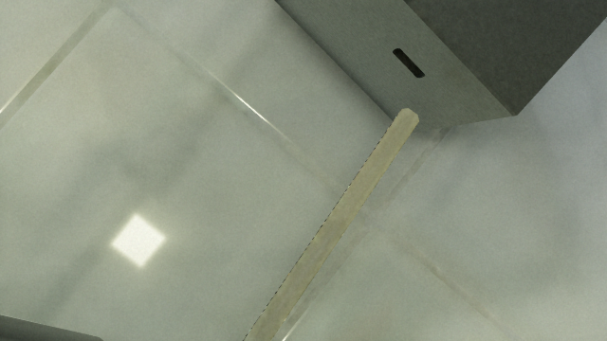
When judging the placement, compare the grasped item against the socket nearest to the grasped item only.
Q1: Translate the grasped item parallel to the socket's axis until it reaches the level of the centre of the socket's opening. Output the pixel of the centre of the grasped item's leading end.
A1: (435, 87)
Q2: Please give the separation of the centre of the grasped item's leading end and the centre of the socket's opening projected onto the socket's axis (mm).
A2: 9 mm
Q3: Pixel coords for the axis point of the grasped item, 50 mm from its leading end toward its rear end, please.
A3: (301, 273)
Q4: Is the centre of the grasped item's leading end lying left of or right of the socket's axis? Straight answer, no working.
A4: Right
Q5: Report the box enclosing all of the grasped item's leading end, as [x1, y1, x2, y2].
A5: [403, 105, 422, 118]
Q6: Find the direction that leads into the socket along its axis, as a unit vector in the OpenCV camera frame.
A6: [0.69, -0.72, 0.12]
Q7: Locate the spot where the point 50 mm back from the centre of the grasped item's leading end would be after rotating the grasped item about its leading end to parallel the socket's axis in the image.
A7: (278, 254)
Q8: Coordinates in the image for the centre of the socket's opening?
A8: (408, 63)
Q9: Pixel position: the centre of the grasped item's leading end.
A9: (412, 111)
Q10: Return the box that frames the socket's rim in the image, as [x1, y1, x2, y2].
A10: [391, 47, 426, 79]
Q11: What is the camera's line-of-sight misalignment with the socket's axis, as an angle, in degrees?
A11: 69.7 degrees
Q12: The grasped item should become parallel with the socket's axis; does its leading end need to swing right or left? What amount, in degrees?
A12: Right, 8.4 degrees
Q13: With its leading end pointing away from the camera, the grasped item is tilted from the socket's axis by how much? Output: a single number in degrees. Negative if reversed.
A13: +1.0
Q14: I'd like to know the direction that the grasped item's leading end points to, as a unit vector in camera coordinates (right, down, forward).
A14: [0.57, -0.81, 0.14]
